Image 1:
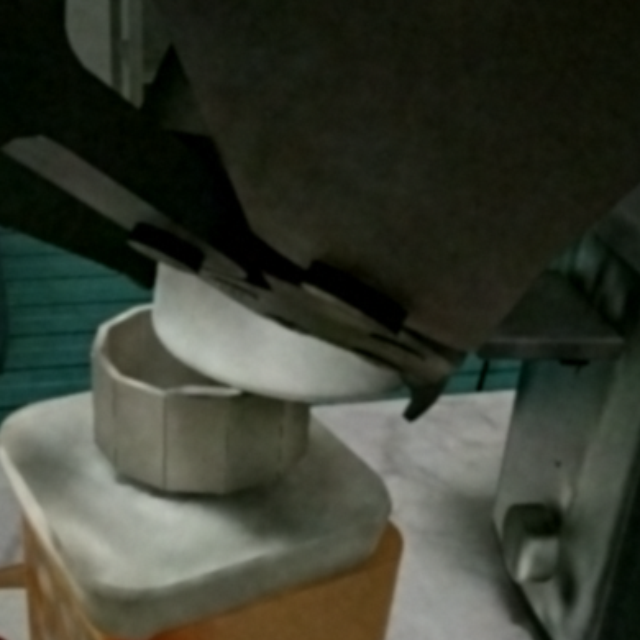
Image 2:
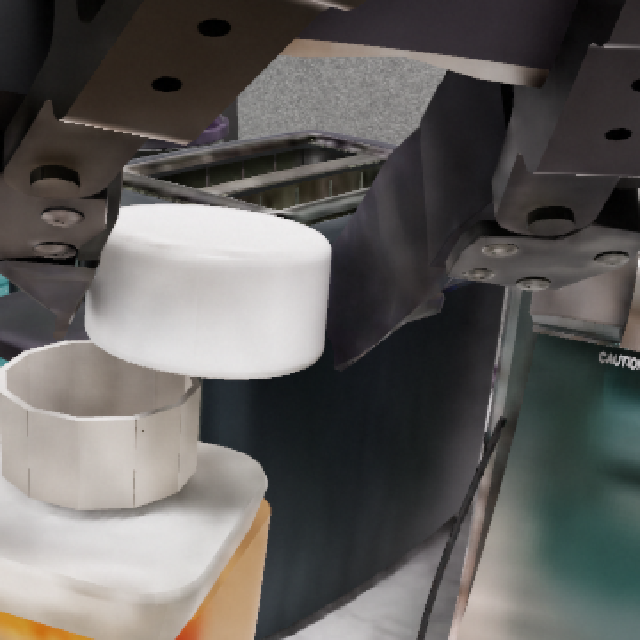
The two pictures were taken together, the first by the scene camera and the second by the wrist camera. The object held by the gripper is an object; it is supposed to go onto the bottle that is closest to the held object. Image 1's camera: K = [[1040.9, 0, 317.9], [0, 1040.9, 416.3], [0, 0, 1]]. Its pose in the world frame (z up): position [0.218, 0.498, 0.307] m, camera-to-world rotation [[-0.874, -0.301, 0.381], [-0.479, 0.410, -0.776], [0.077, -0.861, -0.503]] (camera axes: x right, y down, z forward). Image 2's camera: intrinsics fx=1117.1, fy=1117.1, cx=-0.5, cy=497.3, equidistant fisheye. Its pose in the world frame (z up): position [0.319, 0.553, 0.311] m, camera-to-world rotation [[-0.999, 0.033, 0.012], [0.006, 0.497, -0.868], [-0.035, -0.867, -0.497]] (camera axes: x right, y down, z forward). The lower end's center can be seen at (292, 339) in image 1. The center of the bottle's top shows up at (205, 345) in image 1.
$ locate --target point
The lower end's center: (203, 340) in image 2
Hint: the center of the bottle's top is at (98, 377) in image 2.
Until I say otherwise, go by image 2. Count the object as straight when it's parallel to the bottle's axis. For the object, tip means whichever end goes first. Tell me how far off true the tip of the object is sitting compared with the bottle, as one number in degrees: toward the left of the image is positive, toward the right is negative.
3.0°

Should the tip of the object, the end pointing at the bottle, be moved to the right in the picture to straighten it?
Yes

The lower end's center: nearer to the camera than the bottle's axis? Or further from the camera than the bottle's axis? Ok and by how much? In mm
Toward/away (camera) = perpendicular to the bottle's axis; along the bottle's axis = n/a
1 mm nearer

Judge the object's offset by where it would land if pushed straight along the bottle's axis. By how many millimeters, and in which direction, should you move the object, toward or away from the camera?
1 mm away from the camera

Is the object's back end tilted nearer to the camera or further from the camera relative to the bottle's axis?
Further

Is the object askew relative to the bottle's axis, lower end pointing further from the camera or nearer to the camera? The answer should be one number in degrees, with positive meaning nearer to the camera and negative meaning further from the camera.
+4.4
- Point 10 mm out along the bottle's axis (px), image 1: (206, 289)
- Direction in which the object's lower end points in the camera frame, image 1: [-0.16, 0.87, 0.47]
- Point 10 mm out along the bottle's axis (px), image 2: (98, 325)
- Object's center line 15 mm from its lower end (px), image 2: (211, 257)
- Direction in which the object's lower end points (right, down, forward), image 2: [-0.03, 0.90, 0.44]
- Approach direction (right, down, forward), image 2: [0.03, 0.87, 0.50]
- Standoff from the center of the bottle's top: 8 mm
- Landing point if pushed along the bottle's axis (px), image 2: (201, 383)
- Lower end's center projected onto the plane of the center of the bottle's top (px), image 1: (288, 386)
